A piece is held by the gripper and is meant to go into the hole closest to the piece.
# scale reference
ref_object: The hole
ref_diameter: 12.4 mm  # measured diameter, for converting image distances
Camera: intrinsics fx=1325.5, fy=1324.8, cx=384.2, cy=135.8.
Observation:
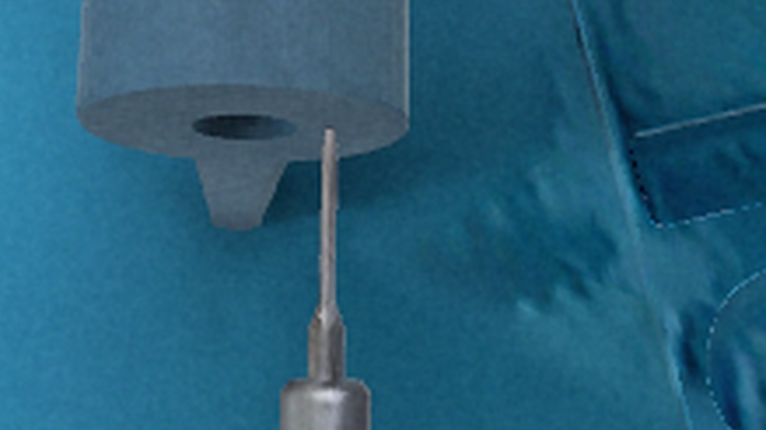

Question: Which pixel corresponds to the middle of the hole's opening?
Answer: (244, 127)
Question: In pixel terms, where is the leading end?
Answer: (330, 126)
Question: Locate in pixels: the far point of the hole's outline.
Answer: (245, 140)
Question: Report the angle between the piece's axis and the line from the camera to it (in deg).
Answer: 84 deg
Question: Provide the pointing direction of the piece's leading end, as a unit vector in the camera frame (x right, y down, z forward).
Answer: [0.01, -1.00, 0.09]
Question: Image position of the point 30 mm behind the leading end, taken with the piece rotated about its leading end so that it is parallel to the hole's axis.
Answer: (326, 418)
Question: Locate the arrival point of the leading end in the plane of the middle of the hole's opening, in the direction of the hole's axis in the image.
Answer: (330, 101)
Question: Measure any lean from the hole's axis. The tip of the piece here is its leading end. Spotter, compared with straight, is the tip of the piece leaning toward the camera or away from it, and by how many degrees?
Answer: Toward the camera, 8°
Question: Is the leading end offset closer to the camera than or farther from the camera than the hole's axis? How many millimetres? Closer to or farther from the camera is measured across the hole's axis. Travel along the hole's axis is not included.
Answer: Closer, 13.0 mm
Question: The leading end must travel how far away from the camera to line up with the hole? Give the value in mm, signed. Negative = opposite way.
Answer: 13.0
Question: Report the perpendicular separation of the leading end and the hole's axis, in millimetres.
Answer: 16.0 mm
